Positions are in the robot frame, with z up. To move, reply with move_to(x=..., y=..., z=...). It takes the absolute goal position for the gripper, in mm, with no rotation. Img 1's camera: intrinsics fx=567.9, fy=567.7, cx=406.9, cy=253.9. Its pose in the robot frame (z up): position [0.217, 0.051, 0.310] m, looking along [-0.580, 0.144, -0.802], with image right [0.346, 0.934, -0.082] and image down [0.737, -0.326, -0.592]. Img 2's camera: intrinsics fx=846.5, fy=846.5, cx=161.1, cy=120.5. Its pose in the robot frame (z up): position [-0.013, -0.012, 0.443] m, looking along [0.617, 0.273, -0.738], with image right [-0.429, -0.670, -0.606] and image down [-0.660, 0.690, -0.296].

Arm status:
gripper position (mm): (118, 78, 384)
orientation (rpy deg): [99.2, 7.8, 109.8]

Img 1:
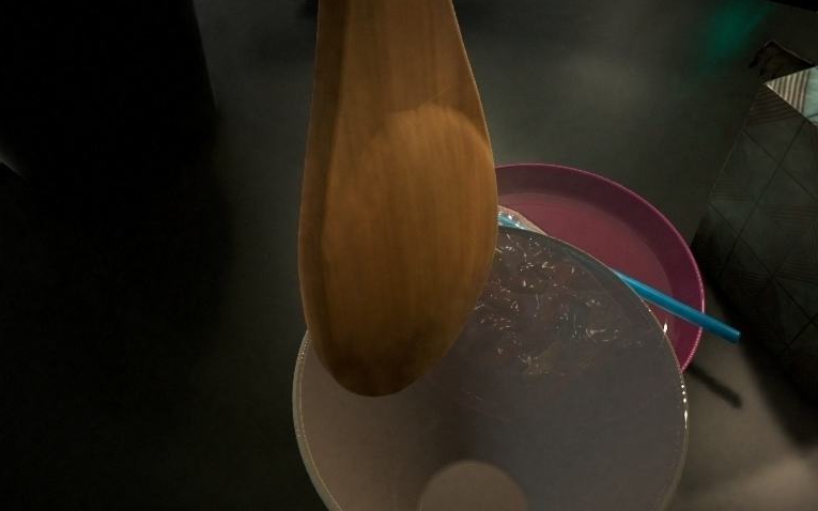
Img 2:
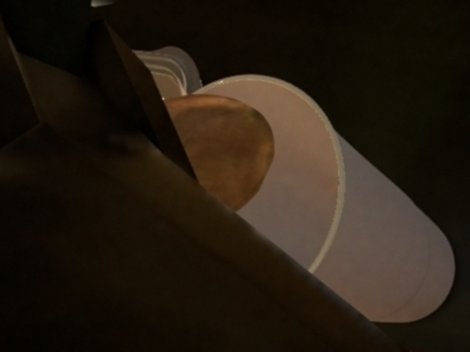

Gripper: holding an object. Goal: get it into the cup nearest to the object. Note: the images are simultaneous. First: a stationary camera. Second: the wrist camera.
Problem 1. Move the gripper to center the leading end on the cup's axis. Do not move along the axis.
move_to(x=124, y=94, z=384)
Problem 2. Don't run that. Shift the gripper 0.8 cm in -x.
move_to(x=110, y=78, z=384)
